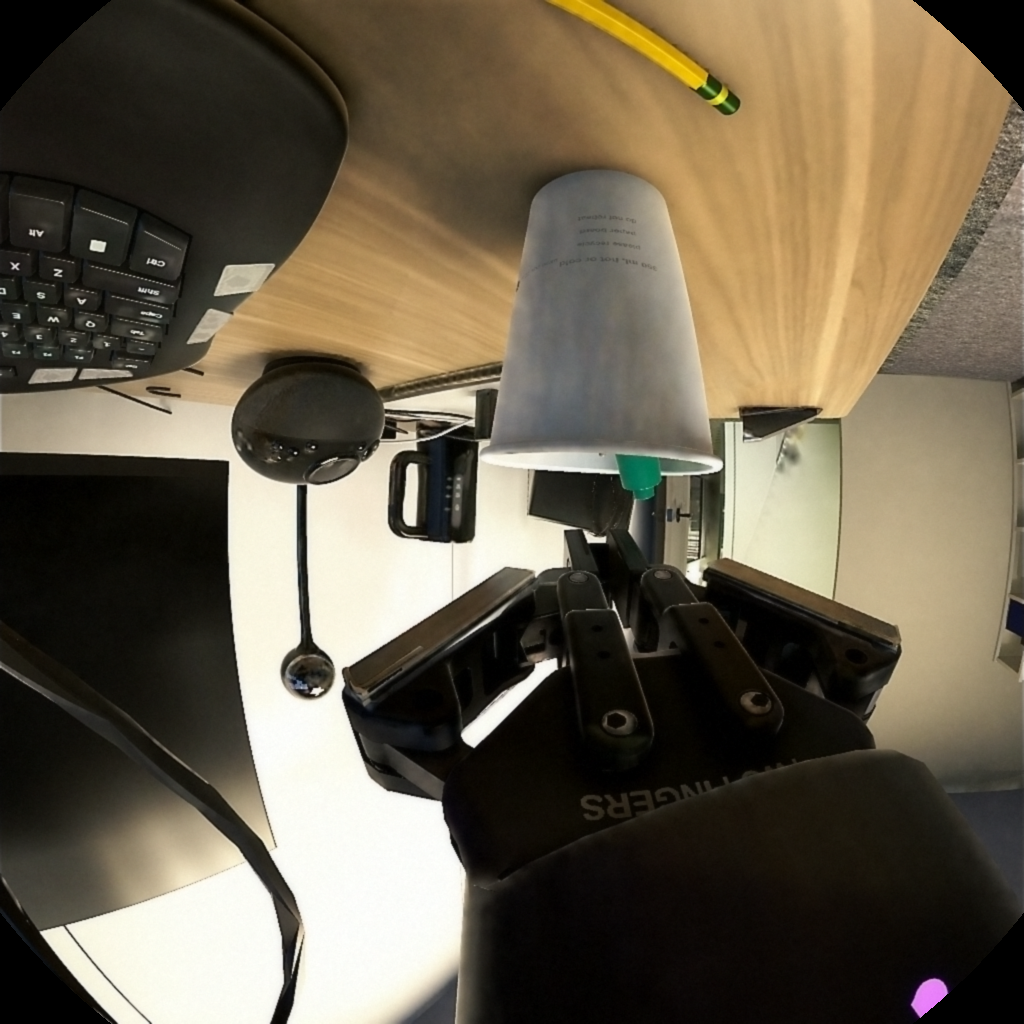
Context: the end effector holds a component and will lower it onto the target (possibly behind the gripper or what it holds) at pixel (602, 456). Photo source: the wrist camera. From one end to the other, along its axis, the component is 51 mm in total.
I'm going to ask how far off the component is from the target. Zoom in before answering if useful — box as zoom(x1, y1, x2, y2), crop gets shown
zoom(510, 440, 650, 580)
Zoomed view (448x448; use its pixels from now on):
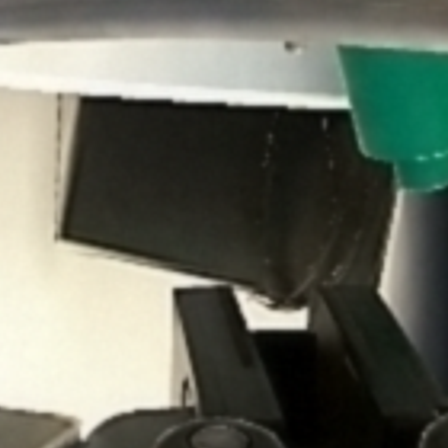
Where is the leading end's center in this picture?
(269, 331)
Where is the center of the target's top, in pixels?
(295, 53)
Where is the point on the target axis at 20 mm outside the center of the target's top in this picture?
(291, 224)
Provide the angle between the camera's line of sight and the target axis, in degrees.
85 degrees
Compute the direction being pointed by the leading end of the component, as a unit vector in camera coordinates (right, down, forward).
[-0.02, -1.00, 0.04]
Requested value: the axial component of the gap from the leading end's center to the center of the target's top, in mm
32 mm
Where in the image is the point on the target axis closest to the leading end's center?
(287, 330)
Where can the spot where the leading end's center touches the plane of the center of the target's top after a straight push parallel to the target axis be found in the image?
(277, 52)
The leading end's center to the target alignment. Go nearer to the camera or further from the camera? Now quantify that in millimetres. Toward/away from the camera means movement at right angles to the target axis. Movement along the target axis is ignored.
Unclear from this view: probably between 12 mm nearer and 5 mm further. I'd look again from closer, or from another side.
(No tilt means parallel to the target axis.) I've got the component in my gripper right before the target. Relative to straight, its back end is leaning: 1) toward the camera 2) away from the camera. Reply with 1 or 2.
1
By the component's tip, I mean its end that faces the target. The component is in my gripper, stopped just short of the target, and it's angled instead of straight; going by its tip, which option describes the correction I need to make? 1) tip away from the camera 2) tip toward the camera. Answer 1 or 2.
2
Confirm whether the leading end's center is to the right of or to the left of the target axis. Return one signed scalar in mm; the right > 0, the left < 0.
-2
